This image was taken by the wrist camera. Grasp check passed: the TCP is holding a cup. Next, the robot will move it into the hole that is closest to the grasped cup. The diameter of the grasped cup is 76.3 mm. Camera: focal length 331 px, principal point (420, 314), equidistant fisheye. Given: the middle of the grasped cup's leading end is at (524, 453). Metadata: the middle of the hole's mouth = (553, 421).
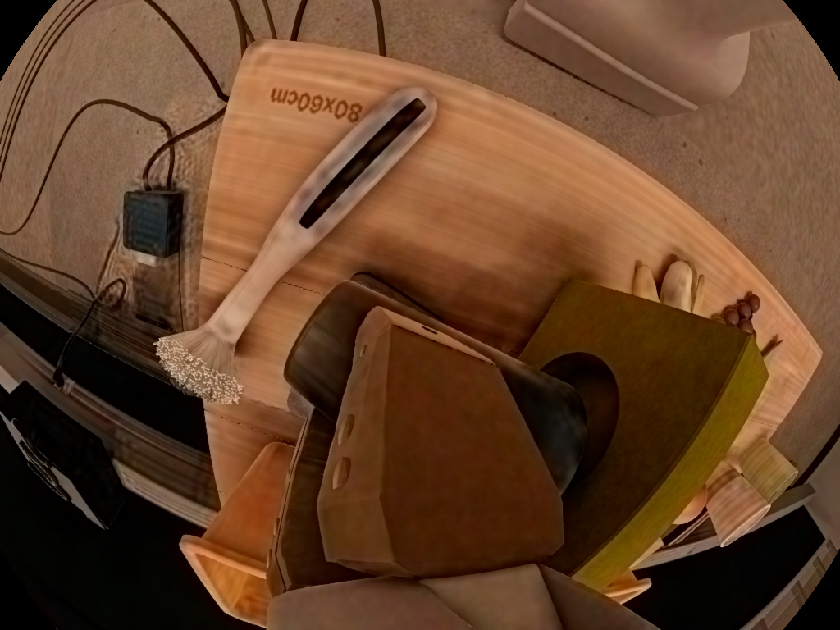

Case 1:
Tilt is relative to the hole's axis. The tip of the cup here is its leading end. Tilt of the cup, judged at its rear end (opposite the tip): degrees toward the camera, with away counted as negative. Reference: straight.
-7°
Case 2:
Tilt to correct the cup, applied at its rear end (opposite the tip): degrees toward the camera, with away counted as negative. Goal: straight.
7°
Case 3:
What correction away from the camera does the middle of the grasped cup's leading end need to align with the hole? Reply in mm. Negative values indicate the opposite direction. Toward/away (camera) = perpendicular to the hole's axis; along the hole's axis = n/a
4.9
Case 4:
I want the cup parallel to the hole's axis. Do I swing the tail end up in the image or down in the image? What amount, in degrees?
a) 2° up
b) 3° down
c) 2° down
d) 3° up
b
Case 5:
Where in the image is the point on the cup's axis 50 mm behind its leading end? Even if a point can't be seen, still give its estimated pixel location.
(433, 404)
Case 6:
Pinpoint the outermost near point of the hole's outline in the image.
(610, 441)
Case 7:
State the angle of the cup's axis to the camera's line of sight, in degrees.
57°
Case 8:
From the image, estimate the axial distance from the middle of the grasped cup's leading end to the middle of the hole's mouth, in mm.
11.7 mm
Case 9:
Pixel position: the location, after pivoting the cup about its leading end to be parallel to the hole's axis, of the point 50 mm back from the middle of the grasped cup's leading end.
(433, 413)
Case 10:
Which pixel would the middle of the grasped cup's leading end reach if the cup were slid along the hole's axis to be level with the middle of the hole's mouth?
(541, 460)
